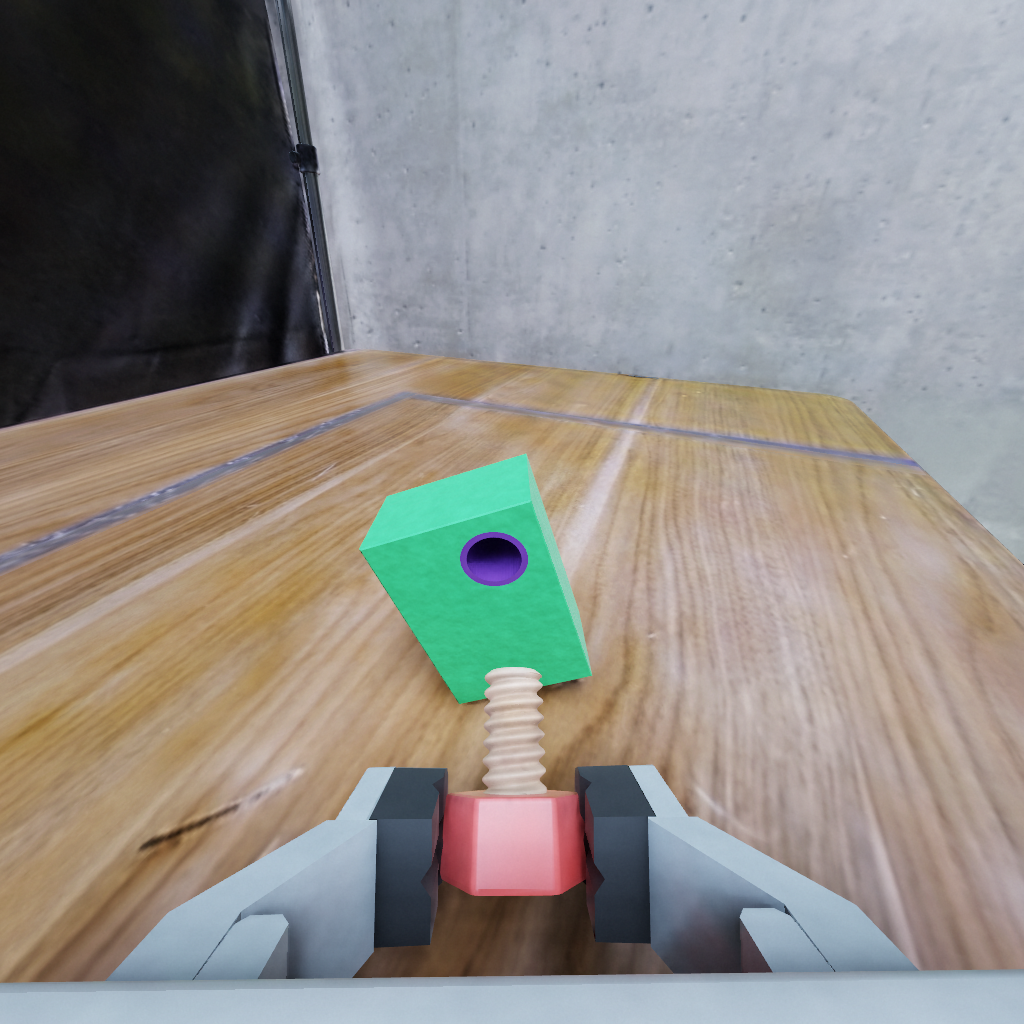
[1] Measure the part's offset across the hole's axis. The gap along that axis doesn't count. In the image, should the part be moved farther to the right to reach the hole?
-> No
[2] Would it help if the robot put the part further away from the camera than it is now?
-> No
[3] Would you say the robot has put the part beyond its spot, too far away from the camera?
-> Yes
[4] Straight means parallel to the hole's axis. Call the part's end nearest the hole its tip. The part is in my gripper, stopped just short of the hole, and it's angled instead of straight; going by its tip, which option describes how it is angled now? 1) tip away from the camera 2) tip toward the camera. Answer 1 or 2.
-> 2
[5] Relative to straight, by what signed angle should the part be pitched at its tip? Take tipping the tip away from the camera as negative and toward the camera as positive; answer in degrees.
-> -27.2°
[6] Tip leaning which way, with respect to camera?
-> Toward the camera.
